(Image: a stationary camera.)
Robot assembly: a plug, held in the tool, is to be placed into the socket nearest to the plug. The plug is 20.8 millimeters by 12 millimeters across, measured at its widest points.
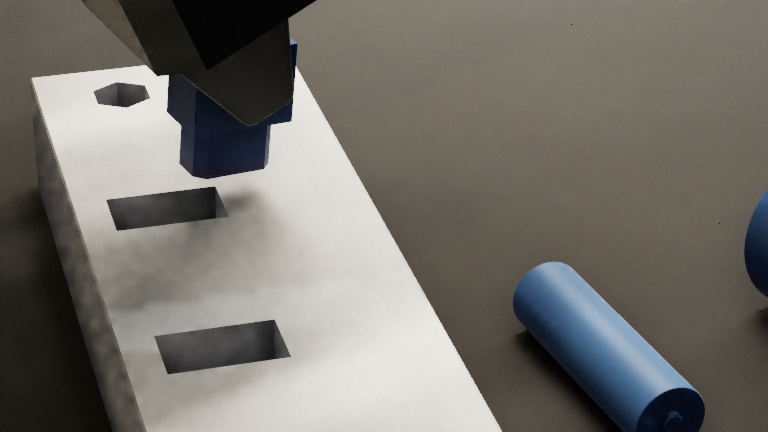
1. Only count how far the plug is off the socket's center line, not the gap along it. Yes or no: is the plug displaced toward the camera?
No
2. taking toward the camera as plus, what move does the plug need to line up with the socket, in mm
+5 mm
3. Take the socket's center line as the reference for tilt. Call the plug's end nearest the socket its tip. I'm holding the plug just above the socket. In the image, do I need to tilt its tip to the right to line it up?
Yes
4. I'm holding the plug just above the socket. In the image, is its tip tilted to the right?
No
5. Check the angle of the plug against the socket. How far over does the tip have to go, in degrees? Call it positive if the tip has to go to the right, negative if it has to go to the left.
+5°
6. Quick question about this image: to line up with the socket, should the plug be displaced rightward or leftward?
It should be displaced leftward.
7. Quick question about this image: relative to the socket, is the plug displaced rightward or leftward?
It's displaced rightward.
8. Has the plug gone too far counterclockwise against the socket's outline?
Yes
